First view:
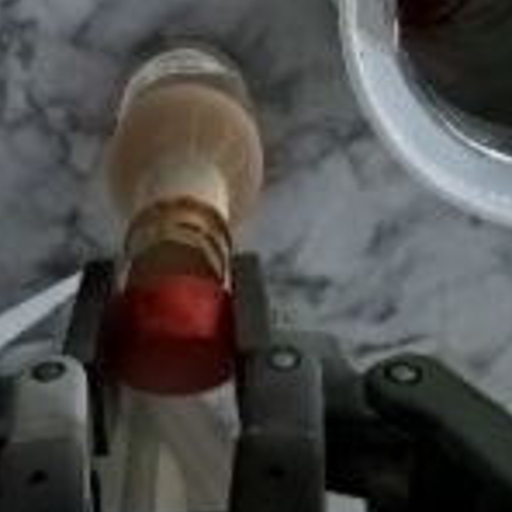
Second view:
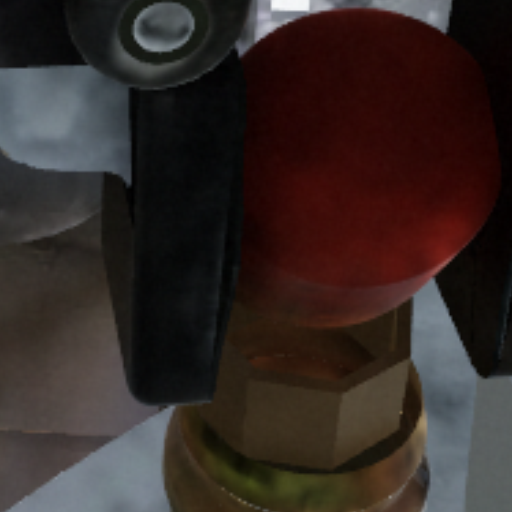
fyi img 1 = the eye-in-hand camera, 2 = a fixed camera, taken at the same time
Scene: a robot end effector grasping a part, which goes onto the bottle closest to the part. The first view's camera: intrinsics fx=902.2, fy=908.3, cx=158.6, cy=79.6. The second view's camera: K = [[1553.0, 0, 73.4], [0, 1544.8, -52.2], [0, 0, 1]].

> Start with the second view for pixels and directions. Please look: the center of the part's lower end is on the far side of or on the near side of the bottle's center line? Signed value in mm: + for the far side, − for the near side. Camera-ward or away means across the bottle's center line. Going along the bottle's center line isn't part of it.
1.1
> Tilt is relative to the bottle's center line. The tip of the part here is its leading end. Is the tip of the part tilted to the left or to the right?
The tip is tilted to the left.
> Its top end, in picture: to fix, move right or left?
left
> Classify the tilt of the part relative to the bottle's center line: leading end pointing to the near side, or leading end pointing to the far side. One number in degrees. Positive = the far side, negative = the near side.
30
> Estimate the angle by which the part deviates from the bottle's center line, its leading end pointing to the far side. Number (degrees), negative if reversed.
30
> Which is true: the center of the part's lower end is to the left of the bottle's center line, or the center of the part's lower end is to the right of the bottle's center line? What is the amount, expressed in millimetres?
Right, 0.3 mm
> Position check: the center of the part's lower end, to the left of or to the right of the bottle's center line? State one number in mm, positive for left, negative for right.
-0.3
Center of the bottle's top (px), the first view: [171, 285]
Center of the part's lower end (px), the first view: [172, 309]
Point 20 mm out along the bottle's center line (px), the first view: [168, 330]
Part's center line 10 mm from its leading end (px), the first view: [172, 354]
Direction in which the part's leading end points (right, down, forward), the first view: [0.03, -0.69, 0.72]
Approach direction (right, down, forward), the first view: [0.05, -0.22, 0.97]
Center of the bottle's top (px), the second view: [303, 307]
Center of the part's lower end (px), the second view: [321, 191]
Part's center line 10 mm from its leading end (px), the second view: [343, 153]
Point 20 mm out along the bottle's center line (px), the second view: [323, 138]
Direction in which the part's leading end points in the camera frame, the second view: [-0.05, 0.46, 0.89]
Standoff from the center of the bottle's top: 13.1 mm
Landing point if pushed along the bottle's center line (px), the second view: [307, 300]
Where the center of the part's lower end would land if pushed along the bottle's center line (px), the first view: [174, 280]
